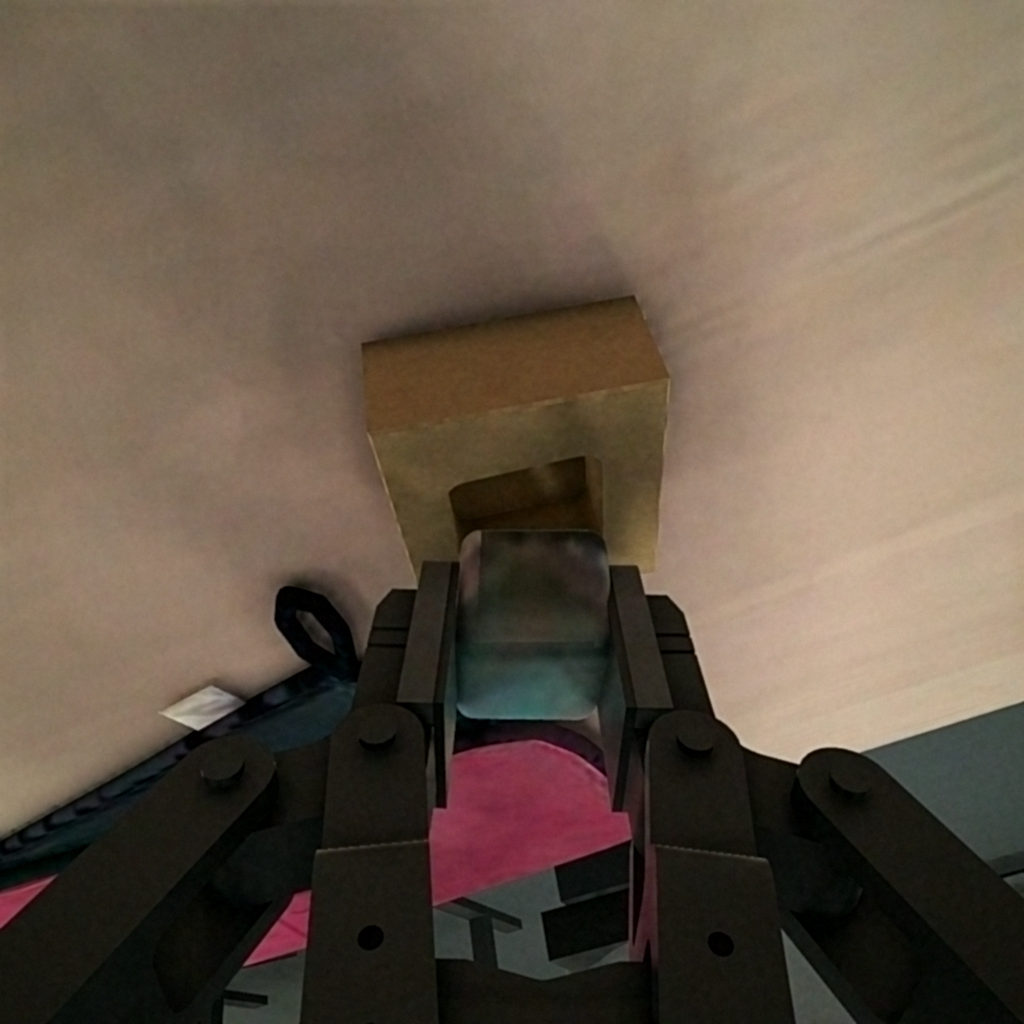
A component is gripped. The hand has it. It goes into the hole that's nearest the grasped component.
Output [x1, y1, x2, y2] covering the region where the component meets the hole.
[380, 370, 720, 710]
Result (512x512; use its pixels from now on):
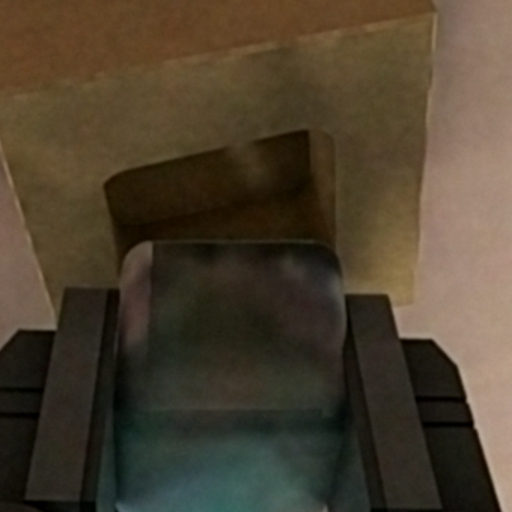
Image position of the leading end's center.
(225, 296)
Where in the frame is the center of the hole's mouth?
(223, 227)
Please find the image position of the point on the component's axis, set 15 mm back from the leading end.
(225, 399)
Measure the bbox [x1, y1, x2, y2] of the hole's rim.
[90, 123, 336, 317]
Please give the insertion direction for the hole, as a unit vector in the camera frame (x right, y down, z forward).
[-0.16, -0.76, 0.64]
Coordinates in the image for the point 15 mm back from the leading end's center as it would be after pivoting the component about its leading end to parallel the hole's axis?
(248, 398)
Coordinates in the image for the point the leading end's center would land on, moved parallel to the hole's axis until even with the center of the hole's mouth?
(219, 267)
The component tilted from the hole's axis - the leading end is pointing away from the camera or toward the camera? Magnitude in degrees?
2° away
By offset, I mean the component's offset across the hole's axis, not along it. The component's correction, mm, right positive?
2 mm
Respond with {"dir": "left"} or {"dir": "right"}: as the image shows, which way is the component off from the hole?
{"dir": "left"}
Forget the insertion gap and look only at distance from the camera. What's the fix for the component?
Move it toward the camera.
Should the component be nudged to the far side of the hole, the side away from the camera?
No
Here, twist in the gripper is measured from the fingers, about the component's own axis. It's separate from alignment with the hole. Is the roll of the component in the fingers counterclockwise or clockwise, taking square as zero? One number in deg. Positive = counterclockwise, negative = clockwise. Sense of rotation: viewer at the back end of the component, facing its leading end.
-1
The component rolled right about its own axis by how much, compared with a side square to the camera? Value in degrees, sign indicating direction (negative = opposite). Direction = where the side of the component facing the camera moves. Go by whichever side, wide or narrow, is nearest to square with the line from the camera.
4
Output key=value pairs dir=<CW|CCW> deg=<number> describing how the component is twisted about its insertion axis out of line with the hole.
dir=CW deg=8
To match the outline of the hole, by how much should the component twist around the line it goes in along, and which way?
Anticlockwise, 8°.
